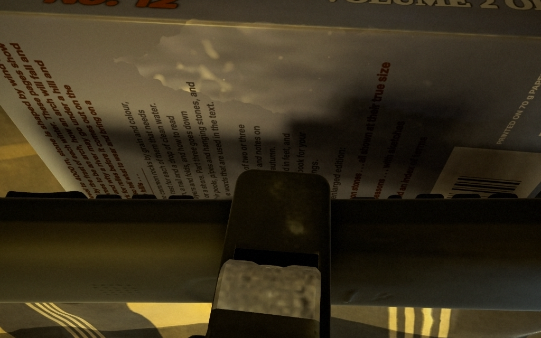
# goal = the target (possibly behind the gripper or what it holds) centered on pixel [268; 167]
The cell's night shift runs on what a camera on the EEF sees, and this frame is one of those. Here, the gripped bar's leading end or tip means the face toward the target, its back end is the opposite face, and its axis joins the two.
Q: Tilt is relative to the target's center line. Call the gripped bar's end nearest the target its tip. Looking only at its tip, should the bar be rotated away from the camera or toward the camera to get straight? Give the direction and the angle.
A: Away from the camera, 6°
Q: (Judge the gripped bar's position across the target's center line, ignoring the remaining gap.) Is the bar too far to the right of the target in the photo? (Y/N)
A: N
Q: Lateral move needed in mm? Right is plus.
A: 1.6 mm
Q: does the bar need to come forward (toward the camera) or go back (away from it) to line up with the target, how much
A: back, 2.0 mm
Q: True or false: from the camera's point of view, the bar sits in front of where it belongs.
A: True
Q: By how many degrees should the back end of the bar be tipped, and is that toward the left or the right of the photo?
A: 7°, toward the left.
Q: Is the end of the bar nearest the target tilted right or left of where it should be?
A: left
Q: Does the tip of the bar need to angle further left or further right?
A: Further right
